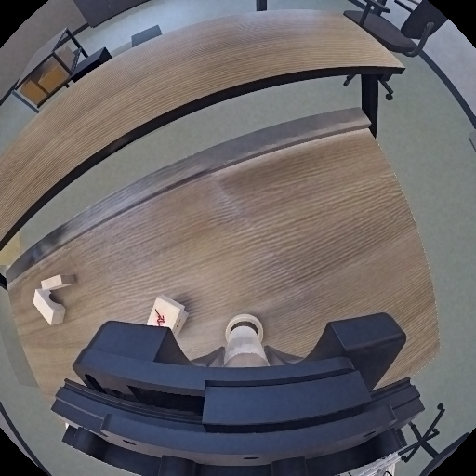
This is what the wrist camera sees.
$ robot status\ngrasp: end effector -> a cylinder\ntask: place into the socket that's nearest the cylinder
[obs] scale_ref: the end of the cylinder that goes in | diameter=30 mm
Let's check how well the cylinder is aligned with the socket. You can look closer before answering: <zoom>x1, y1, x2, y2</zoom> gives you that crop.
<zoom>200, 290, 320, 410</zoom>
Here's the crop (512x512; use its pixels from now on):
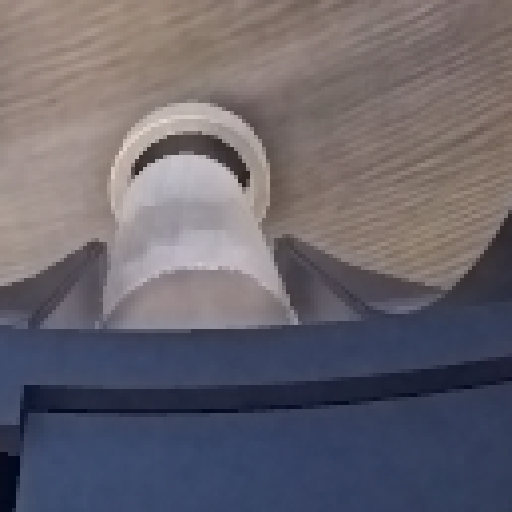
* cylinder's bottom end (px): (185, 213)
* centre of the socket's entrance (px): (189, 191)
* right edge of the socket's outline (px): (253, 196)
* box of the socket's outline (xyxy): [125, 132, 253, 248]
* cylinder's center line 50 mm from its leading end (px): (190, 276)
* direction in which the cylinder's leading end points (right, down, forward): [0.01, 0.24, 0.97]
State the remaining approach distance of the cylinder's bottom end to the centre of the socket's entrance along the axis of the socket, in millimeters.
Hard to tell from this far: probably 17 to 42 mm. A closer look would settle it.
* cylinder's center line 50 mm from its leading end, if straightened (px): (175, 304)
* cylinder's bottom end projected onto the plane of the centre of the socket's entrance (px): (188, 185)
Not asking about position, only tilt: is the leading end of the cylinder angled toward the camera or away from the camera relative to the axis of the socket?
away
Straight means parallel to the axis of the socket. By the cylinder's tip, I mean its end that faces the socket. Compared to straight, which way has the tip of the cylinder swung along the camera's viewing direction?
Away from the camera
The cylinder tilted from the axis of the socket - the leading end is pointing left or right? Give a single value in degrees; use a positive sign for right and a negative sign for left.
-2
